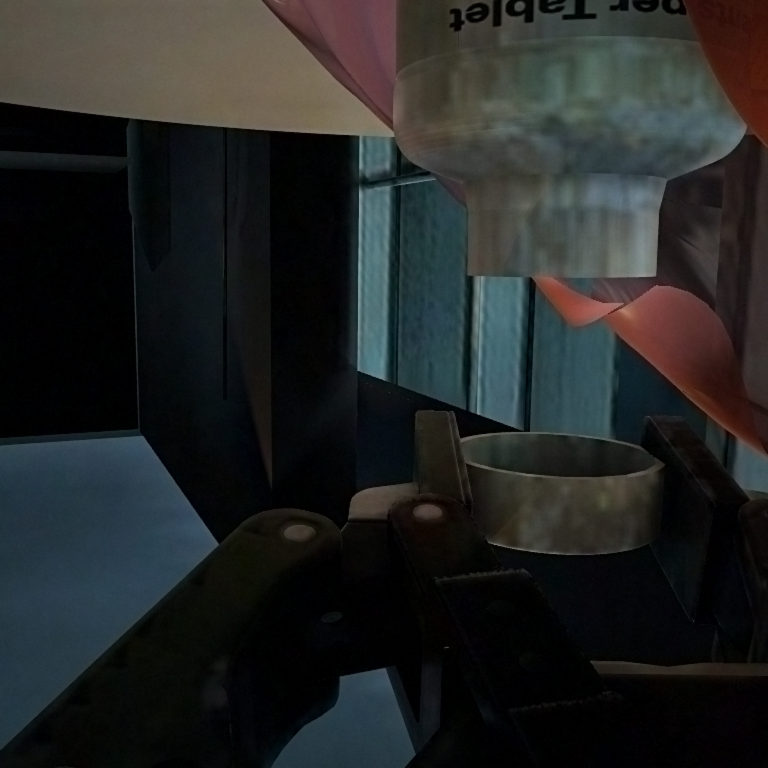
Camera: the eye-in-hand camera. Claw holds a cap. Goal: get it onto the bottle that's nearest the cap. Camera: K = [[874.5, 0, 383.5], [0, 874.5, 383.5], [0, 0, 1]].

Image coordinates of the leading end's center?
[553, 452]
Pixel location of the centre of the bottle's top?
[560, 275]
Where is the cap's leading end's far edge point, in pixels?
[554, 432]
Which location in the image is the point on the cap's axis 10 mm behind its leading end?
[550, 505]
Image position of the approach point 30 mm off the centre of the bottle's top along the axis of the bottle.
[554, 450]
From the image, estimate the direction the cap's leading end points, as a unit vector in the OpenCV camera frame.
[0.02, -0.99, -0.14]
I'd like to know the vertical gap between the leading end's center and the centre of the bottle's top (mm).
32.5
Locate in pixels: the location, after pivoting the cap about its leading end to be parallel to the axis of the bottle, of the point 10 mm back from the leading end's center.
[551, 505]
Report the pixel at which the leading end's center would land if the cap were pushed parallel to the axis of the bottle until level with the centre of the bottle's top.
[558, 274]
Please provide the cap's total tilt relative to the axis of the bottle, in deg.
1
